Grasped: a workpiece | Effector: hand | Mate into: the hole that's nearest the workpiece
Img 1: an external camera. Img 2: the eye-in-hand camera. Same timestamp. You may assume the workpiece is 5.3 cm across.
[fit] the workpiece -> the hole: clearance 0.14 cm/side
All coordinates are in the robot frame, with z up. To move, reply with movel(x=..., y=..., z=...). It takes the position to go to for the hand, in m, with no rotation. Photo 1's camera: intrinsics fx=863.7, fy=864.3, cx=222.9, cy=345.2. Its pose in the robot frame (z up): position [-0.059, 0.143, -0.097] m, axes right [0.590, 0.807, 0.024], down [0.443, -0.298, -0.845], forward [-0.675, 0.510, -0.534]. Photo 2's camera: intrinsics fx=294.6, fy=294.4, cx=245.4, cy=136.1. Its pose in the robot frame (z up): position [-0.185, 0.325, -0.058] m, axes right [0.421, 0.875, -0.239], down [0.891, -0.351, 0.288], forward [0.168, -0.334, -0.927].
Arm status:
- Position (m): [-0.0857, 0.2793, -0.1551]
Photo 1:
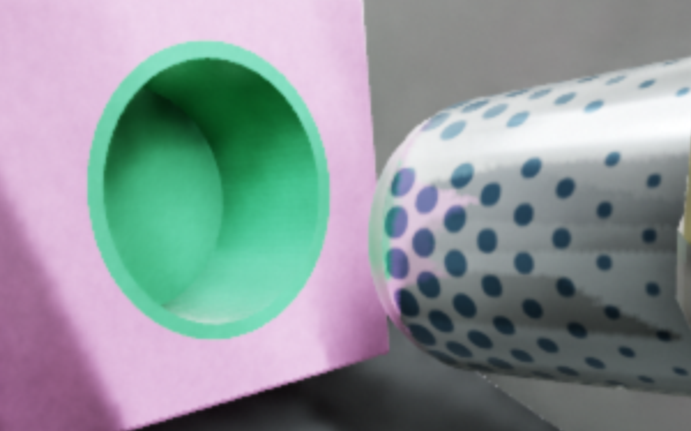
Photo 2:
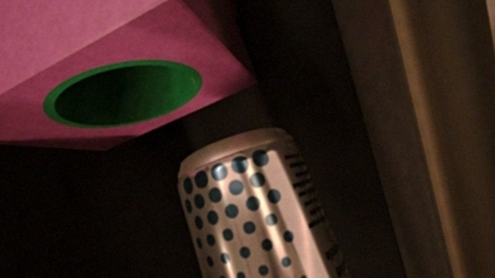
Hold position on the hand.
movel(x=-0.0857, y=0.2793, z=-0.1551)
